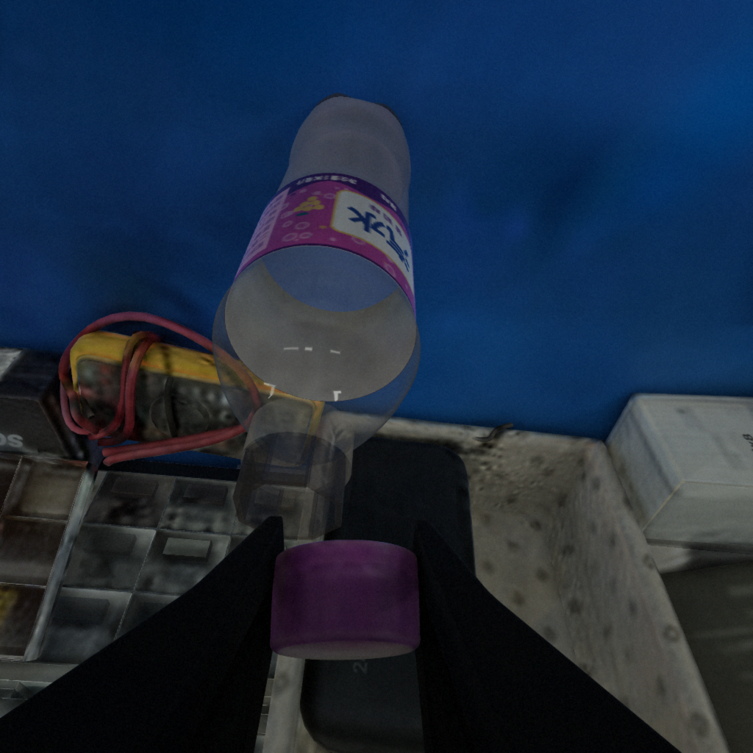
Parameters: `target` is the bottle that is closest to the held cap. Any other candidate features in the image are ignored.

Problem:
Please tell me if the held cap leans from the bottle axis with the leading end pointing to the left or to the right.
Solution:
Left
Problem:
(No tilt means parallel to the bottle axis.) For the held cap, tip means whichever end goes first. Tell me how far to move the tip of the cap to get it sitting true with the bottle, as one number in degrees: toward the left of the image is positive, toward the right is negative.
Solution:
-5°
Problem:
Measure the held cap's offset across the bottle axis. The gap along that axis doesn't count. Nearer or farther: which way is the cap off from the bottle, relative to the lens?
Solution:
Farther
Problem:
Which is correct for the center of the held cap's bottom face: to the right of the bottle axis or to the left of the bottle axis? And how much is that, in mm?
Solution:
Right, 13.7 mm
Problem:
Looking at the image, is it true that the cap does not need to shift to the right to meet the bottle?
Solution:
Yes
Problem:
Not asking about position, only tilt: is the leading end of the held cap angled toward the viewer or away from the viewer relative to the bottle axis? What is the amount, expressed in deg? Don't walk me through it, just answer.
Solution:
Toward, 11°
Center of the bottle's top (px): [288, 512]
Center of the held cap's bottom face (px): [346, 561]
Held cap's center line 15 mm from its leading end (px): [345, 640]
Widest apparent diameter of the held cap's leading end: 142 px
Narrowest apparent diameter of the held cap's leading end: 40 px
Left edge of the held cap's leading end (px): [274, 560]
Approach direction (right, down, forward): [0.03, -0.68, 0.73]
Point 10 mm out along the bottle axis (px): [280, 555]
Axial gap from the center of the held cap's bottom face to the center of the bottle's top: 8.3 mm
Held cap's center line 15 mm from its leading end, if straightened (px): [340, 635]
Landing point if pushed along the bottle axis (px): [349, 526]
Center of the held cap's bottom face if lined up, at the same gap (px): [282, 547]
